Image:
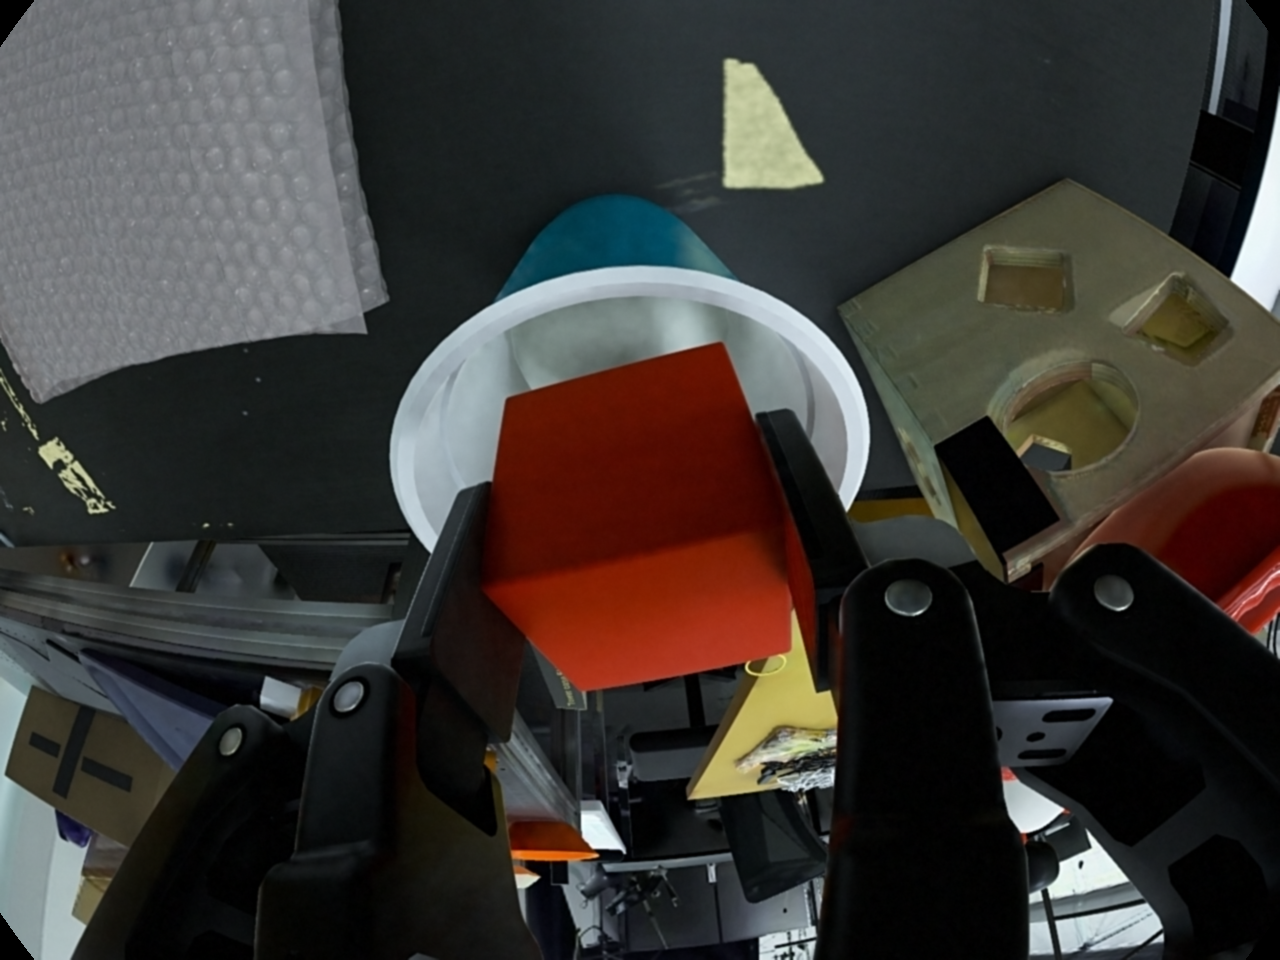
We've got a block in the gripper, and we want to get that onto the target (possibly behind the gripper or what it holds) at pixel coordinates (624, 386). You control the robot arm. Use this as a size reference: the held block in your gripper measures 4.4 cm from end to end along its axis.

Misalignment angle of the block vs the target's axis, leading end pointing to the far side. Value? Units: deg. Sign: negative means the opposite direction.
-1
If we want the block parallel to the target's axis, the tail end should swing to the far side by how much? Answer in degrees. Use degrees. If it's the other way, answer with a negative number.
-1
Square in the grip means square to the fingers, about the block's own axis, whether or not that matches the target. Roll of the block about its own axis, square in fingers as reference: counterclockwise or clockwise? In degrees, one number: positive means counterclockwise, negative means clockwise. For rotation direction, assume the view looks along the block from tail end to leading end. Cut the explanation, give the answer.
-1
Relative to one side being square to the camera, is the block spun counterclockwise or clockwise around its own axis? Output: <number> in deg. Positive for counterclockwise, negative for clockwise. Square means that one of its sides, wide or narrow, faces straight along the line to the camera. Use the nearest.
9
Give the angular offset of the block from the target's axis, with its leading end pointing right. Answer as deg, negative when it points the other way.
0
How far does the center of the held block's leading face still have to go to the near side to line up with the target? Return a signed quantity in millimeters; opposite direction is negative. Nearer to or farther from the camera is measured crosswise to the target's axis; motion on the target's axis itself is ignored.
-4.2
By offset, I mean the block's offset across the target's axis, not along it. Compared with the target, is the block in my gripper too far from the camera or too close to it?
It's too close to the camera.
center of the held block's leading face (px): (638,446)
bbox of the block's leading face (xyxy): [503, 338, 747, 528]
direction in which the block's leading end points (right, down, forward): [-0.08, -0.72, 0.69]
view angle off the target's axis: 35°
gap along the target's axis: 29.0 mm
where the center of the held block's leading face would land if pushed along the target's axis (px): (630,372)
